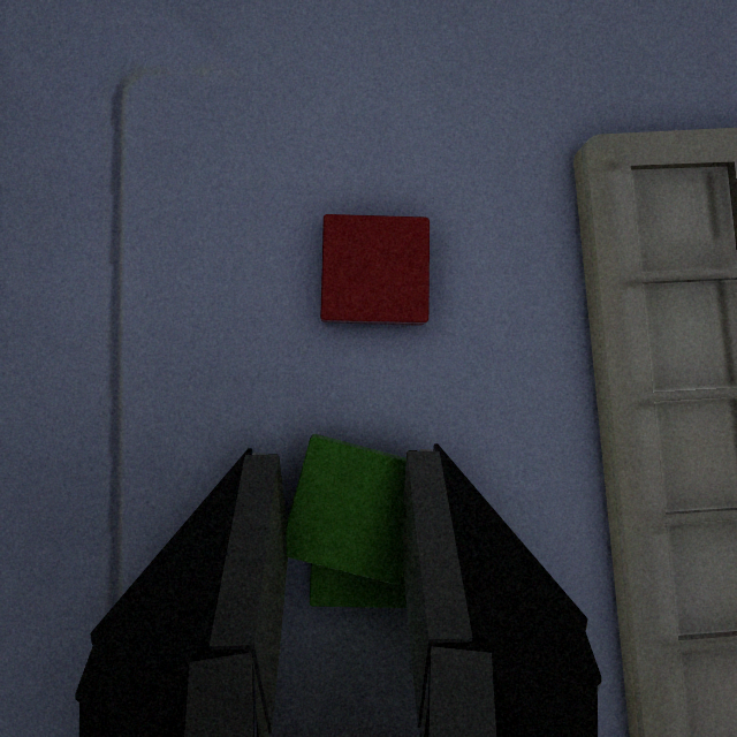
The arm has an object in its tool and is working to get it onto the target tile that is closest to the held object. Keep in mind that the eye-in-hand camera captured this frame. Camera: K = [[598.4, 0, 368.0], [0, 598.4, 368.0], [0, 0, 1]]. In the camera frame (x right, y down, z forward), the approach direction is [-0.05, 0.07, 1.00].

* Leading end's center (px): [356, 507]
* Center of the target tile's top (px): [366, 550]
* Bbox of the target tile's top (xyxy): [308, 492, 424, 609]
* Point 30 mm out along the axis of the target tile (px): [374, 589]
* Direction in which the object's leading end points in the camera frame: [-0.02, -0.15, 0.99]
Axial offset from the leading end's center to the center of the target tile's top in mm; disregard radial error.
Unclear from nearly end-on: probably 5 to 21 mm. A side view would help.
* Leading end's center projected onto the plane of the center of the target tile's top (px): [354, 495]
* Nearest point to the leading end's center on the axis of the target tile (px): [370, 569]
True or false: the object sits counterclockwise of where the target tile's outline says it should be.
False.
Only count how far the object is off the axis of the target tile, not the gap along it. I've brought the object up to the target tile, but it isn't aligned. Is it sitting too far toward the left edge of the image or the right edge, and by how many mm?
The left edge, 3.0 mm
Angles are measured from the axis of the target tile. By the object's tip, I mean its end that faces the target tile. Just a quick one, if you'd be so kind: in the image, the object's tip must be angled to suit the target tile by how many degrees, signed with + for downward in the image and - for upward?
+12.5°
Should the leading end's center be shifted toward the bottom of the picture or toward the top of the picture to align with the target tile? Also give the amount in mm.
Down, 12.6 mm
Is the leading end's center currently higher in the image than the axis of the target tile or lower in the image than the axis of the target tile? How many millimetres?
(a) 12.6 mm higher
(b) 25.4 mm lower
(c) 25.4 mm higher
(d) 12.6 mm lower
a
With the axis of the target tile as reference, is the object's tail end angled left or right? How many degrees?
Left, 1.3°
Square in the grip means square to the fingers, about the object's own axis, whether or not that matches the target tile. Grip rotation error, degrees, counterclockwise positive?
-16.3°
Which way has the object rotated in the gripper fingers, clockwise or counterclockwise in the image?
Clockwise
